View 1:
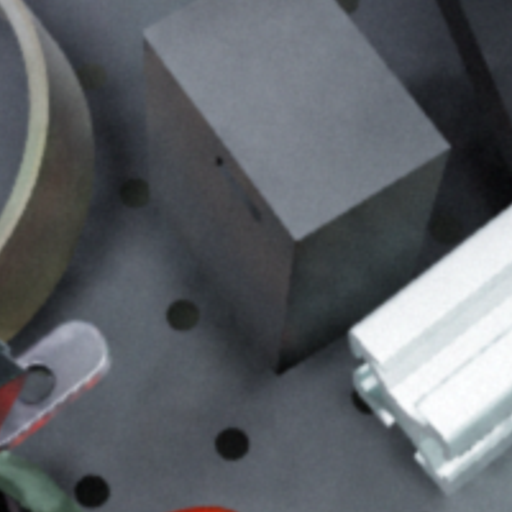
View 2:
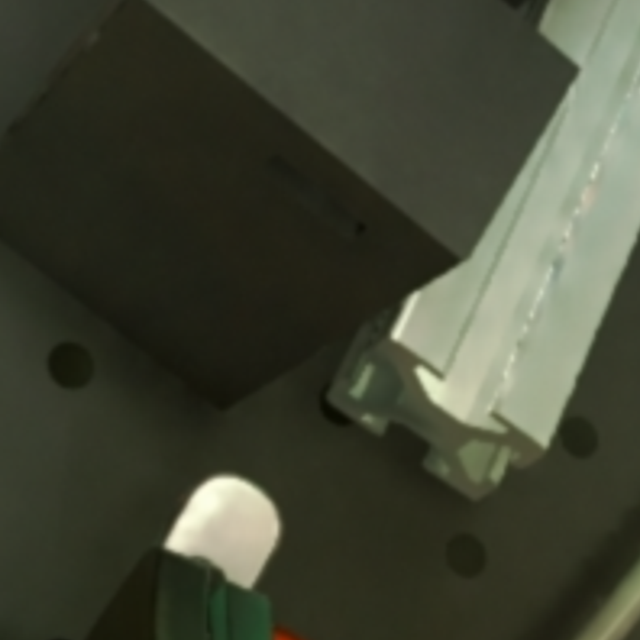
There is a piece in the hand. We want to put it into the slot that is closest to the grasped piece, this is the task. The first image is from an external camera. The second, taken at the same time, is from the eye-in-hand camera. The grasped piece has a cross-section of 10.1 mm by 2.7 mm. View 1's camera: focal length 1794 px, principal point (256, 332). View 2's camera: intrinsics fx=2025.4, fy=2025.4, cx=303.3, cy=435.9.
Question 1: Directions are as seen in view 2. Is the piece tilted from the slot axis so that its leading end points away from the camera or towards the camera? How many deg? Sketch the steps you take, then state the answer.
Leading end at (252, 484)
10 mm back along its center line: (200, 576)
If it were straight, that would be at (199, 569)
The difference has a component of 6.5 px away from the camera
At about 4.13 px/mm, that's 6.5 / 4.13 = 1.6 mm
Its tail end leans asin(1.6 / 10) = 9° that way, so its leading end points towards the camera
So: towards, 9°
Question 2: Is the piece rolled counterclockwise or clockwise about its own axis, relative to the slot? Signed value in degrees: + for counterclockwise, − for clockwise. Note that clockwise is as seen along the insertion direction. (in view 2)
+5
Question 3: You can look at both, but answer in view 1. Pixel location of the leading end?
(101, 335)
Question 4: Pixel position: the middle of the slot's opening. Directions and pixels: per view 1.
(238, 189)
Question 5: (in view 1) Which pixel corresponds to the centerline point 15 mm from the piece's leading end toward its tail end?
(18, 399)
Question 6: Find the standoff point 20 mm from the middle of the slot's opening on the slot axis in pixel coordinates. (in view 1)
(126, 255)
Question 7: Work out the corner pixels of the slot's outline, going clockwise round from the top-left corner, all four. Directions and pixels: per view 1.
(216, 153), (260, 212), (259, 224), (216, 166)
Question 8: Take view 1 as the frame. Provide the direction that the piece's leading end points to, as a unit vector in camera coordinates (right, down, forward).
[0.78, -0.61, 0.11]
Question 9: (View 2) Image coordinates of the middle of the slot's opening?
(312, 198)
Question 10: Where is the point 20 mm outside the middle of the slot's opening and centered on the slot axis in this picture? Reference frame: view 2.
(215, 347)
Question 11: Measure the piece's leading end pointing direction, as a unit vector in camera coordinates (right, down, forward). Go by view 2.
[0.47, -0.83, 0.30]
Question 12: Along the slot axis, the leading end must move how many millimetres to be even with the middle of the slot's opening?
30.3 mm
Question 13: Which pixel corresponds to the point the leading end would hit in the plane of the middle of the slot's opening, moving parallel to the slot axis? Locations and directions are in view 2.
(396, 249)
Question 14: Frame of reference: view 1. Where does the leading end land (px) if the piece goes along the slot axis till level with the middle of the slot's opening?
(274, 230)
